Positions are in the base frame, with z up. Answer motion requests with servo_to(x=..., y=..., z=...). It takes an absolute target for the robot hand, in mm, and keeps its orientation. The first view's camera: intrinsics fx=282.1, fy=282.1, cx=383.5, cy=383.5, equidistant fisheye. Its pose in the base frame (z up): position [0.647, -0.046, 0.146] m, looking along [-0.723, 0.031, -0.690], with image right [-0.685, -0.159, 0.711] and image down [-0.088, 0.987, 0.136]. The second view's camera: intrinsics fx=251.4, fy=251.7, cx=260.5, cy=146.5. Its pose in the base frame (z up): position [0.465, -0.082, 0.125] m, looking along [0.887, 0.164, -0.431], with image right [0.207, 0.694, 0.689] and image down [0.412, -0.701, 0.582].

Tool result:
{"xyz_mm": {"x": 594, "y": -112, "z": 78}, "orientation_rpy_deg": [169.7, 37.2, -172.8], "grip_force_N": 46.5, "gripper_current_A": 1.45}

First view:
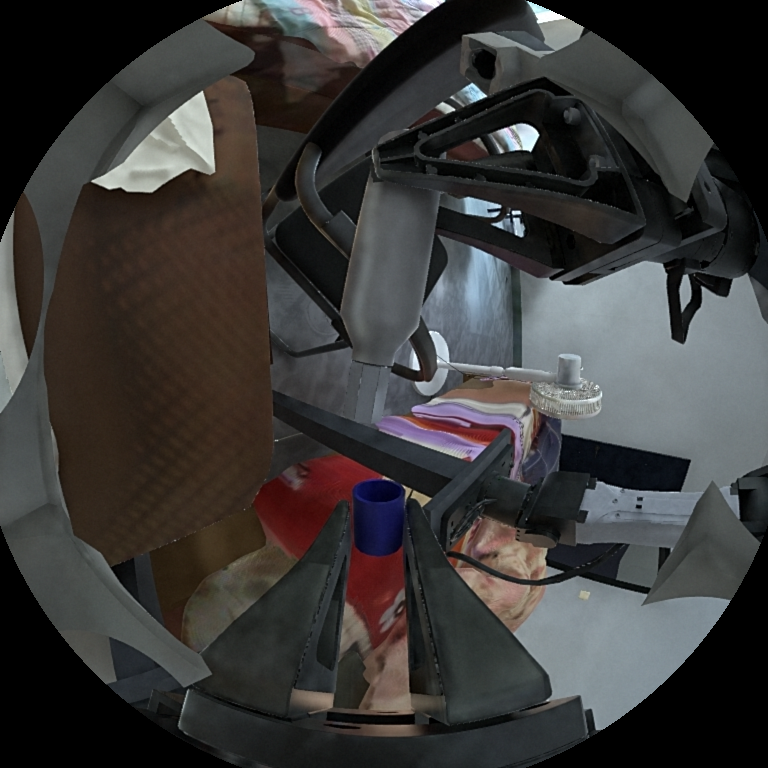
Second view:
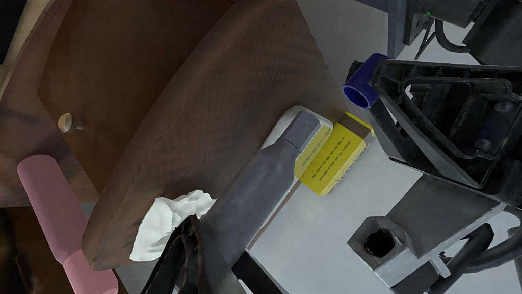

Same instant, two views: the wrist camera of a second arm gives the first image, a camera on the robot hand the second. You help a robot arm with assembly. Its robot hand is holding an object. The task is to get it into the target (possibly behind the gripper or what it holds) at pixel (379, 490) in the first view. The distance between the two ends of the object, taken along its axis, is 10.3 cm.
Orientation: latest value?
[169.7, 37.2, -172.8]
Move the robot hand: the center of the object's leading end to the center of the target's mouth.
servo_to(x=592, y=-89, z=89)
